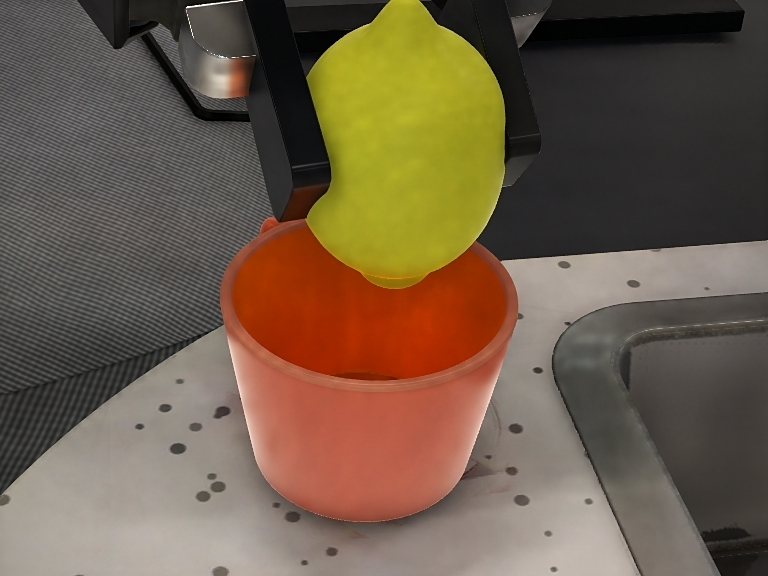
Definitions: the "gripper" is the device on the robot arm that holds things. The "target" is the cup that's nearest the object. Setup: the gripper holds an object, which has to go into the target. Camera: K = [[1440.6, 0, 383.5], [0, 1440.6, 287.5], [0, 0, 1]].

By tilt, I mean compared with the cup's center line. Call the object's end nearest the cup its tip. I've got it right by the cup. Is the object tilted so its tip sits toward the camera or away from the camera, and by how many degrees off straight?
Tip away from the camera, 7°
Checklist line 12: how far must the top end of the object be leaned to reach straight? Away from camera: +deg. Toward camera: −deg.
7°
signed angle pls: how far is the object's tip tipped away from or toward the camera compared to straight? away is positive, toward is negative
+7°
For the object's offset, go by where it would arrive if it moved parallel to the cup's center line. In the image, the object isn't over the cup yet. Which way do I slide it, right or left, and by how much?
Left, 4.5 mm
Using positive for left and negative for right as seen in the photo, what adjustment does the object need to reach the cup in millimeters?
+4.5 mm
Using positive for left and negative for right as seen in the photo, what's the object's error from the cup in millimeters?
-4.5 mm
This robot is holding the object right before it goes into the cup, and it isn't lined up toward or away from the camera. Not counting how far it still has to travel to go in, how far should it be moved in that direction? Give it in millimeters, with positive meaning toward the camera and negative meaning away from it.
+5.7 mm
